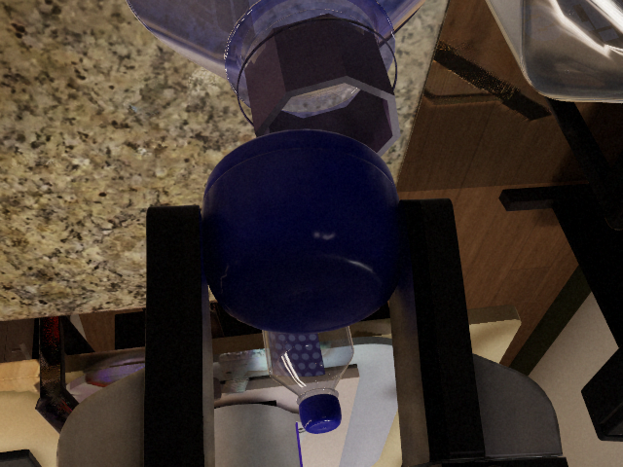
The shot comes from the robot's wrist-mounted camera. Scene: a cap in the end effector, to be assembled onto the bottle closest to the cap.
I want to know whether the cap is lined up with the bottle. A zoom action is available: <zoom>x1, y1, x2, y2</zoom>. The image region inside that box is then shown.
<zoom>110, 10, 480, 380</zoom>
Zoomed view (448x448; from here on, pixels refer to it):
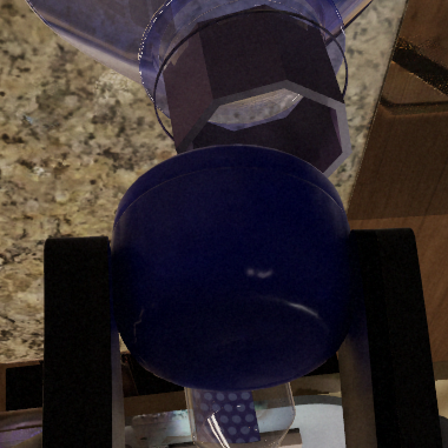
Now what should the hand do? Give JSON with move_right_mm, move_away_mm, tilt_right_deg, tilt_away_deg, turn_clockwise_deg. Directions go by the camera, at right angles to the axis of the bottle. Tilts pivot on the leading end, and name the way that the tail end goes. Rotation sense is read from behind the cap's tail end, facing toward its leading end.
{"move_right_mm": 7.2, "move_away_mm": 1.2, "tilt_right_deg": 6, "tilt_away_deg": 0, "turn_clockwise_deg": 0}
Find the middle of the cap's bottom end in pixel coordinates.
[229, 218]
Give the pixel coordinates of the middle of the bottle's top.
[266, 151]
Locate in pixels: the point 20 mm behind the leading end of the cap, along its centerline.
[237, 343]
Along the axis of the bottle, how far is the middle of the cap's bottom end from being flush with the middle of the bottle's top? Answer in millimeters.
11.8 mm
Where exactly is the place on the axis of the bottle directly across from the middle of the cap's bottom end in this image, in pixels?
[281, 211]
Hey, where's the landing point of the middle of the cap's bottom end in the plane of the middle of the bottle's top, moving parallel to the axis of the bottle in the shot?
[216, 156]
